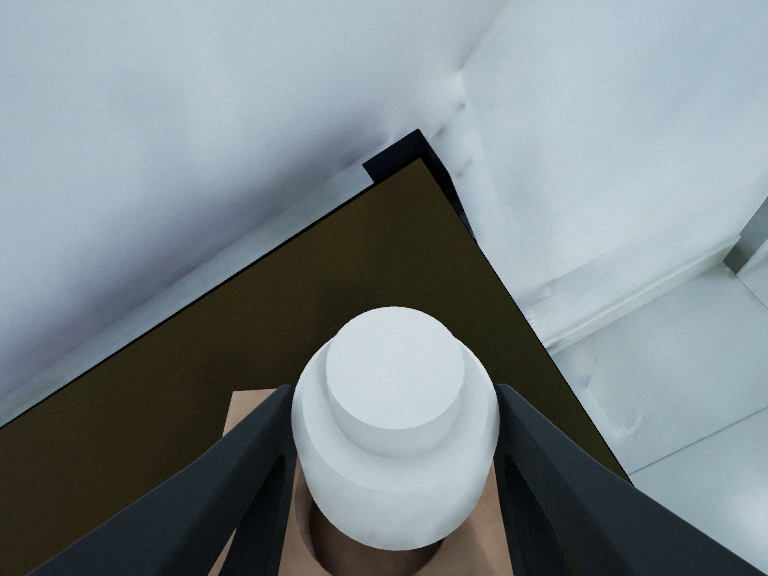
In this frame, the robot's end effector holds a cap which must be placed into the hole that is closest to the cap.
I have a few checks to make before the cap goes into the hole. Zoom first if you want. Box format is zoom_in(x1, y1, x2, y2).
zoom_in(190, 176, 590, 576)
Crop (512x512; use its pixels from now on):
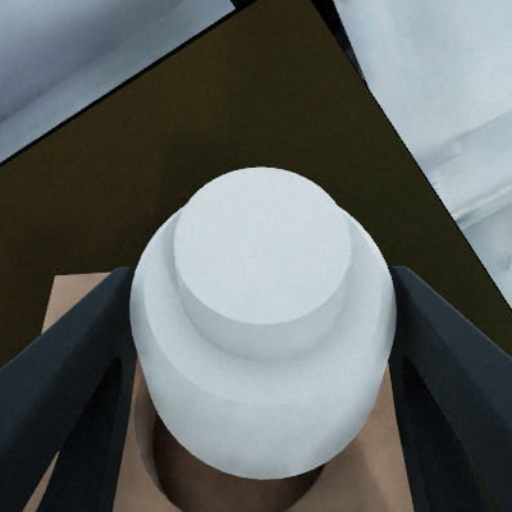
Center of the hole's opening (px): (235, 398)
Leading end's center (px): (262, 338)
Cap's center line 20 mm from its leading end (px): (261, 283)
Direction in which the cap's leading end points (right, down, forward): [0.03, 0.69, 0.72]
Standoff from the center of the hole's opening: 30.4 mm
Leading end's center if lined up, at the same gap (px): (219, 340)
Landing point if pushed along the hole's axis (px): (270, 397)

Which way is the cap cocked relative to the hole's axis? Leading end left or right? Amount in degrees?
3 degrees left

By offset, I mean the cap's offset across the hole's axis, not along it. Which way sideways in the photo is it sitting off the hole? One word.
right

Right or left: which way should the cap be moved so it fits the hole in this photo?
left
